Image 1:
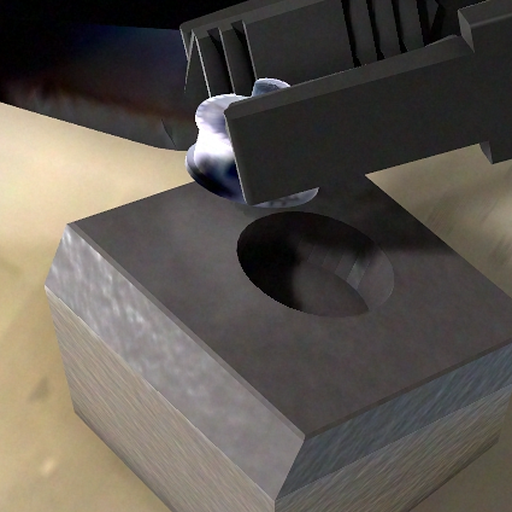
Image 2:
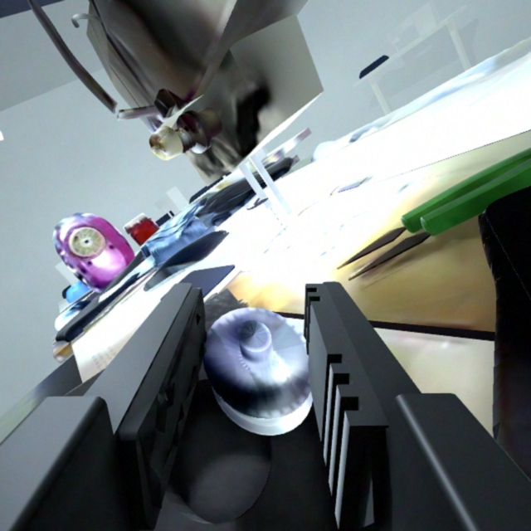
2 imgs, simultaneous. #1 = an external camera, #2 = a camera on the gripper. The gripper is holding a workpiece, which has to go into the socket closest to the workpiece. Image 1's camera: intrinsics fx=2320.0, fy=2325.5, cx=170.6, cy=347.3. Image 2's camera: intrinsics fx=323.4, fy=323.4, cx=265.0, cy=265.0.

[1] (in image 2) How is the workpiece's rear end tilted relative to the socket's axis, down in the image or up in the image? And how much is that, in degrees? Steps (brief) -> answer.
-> Leading end at (261, 377)
10 mm back along its center line: (259, 356)
If it were straight, that would be at (251, 357)
The difference has a component of 1.4 px up in the image
At about 4.81 px/mm, that's 1.4 / 4.81 = 0.3 mm
Its rear end leans asin(0.3 / 10) = 2° that way, so its leading end points down in the image
Answer: Up, 2°

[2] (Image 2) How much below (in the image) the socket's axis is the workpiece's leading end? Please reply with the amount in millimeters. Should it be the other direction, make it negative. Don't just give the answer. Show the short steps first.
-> Leading end at (261, 377), socket at (209, 441)
Gap along the axis ≈ 6.3 mm
Pushed straight in, it lands at (265, 387)
Its miss has a component of 51.7 px up in the image
Scale that way ≈ 4.69 px/mm
Offset = 51.7 / 4.69 = 11.0 mm
Answer: -11.0

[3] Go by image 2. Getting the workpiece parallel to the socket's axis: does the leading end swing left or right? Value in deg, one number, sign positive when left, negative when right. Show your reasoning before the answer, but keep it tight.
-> Leading end at (261, 377)
10 mm back along its center line: (259, 356)
If it were straight, that would be at (251, 357)
The difference has a component of 7.7 px right
At about 5.0 px/mm, that's 7.7 / 5.0 = 1.5 mm
Its rear end leans asin(1.5 / 10) = 9° that way, so its leading end points left
Answer: -9
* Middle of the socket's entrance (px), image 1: (316, 263)
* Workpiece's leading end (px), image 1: (252, 173)
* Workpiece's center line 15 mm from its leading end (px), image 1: (278, 91)
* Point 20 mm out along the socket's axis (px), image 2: (174, 415)
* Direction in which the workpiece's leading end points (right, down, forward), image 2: [0.02, 0.67, 0.74]
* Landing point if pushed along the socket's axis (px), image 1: (239, 204)

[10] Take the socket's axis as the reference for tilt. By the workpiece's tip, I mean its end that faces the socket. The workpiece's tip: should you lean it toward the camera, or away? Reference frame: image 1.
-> away

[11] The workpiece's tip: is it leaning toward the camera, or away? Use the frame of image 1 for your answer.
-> toward

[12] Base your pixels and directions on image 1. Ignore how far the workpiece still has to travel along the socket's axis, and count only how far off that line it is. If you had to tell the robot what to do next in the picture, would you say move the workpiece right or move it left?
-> I'd say move it right.

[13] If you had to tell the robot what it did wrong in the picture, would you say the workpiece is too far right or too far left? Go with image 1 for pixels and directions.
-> I'd say it's too far left.
